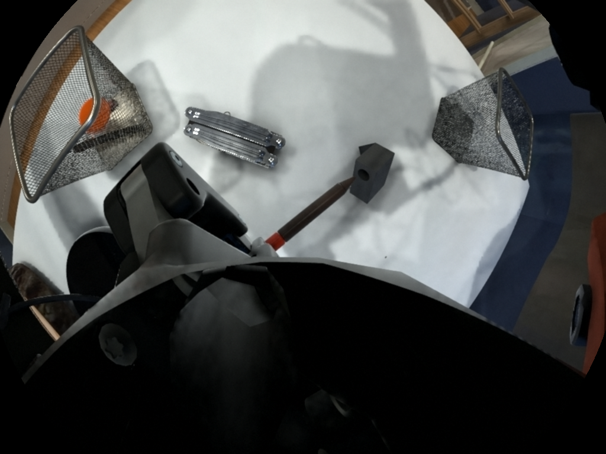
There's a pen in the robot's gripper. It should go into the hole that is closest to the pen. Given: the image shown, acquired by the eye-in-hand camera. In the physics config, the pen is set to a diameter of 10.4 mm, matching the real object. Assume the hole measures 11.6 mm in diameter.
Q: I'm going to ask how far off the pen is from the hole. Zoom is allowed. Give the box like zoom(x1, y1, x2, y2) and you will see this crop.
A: zoom(300, 120, 400, 220)
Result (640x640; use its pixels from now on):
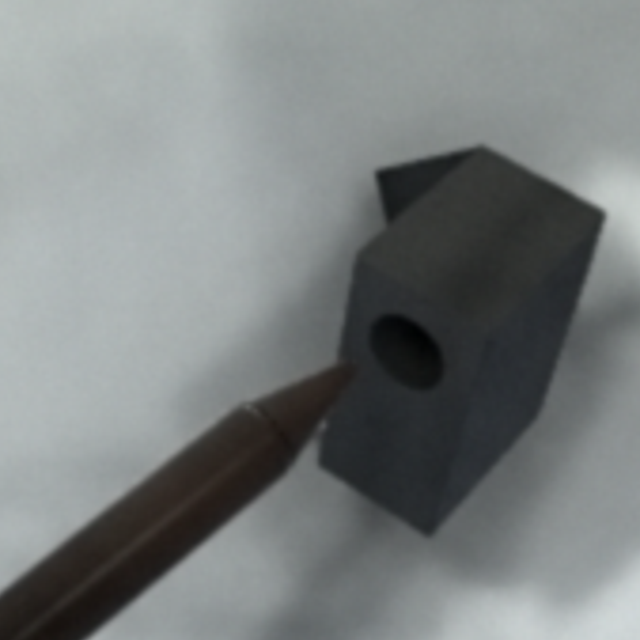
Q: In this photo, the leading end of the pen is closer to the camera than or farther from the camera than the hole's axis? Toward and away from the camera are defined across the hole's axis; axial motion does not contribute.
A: Closer
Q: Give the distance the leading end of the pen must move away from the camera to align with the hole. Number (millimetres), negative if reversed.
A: 3.4
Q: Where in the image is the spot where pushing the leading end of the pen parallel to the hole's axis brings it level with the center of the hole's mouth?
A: (400, 320)
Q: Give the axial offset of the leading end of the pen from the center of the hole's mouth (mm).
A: 10.8 mm
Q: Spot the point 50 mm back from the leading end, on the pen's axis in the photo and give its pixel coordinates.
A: (49, 611)
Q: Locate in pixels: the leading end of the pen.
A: (353, 364)
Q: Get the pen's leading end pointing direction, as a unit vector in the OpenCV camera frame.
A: [0.75, -0.62, 0.21]
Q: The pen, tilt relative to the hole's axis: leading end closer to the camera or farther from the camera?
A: Closer
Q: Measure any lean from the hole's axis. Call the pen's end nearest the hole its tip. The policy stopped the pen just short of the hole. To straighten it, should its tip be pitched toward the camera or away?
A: Its tip should be pitched away from the camera.
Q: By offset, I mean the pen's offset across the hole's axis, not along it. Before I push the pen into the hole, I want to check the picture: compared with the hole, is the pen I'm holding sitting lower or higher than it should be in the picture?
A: higher
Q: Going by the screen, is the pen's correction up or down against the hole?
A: The correction is down on the screen.
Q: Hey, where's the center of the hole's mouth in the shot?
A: (406, 352)
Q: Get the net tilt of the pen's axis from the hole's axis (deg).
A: 9 degrees
